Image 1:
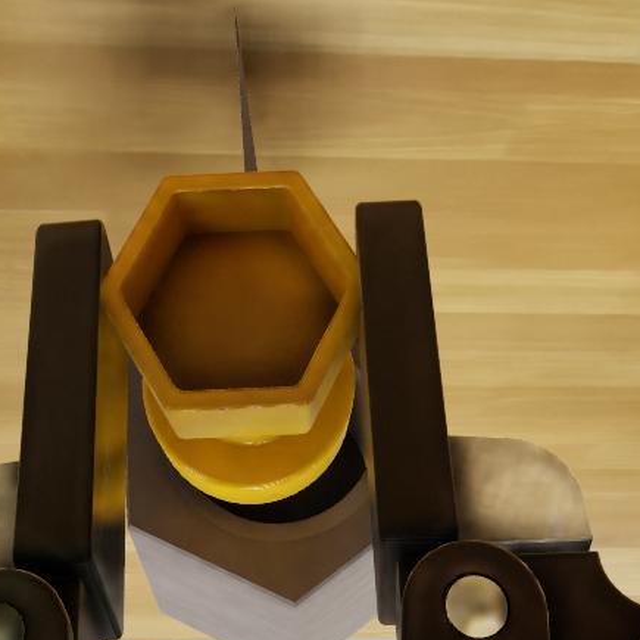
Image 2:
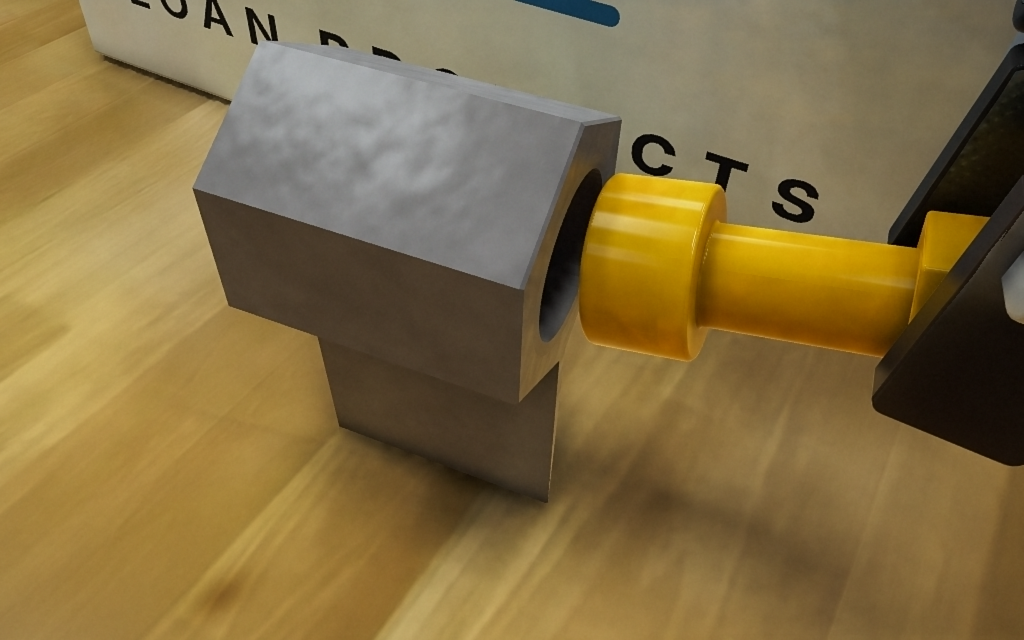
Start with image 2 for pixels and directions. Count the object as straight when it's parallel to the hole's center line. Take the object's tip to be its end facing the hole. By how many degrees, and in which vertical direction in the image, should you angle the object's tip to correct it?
7° up

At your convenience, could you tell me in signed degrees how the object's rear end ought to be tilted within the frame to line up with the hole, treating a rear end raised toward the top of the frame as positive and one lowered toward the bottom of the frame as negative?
-7°

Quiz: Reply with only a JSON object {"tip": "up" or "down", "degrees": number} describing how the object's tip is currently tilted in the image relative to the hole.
{"tip": "down", "degrees": 7}

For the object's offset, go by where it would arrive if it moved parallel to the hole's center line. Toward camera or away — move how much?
4 mm toward the camera.

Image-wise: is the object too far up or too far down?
Too far up

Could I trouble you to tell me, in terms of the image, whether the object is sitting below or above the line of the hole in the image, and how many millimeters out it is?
Above, 1 mm

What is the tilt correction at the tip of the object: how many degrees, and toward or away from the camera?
6° toward the camera
